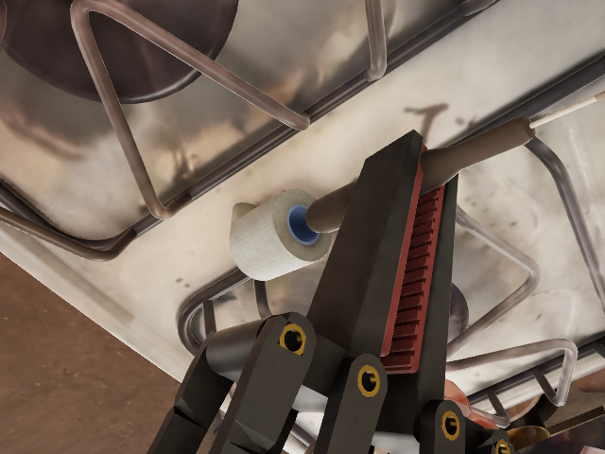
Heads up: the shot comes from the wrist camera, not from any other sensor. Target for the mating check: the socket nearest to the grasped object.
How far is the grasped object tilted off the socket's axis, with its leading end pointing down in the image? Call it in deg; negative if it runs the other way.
-2
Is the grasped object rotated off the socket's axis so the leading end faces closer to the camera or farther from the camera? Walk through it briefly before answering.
Leading end at [314, 219]
50 mm back along its center line: [400, 182]
If it were straight, that would be at [408, 172]
The difference has a component of 10.4 px closer to the camera
At about 1.5 px/mm, that's 10.4 / 1.5 = 6.9 mm
Its rear end leans asin(6.9 / 50) = 8° that way, so its leading end points farther from the camera
Final answer: farther
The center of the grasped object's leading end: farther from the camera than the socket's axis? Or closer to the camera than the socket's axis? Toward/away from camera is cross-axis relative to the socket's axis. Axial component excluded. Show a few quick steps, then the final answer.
Leading end at [314, 219], socket at [303, 224]
Gap along the axis ≈ 9.9 mm
Pushed straight in, it lands at [300, 226]
Its miss has a component of 4.0 px closer to the camera
Scale that way ≈ 1.56 px/mm
Offset = 4.0 / 1.56 = 2.6 mm
Final answer: closer
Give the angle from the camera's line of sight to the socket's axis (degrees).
45
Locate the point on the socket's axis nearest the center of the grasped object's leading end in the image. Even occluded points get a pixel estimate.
[318, 217]
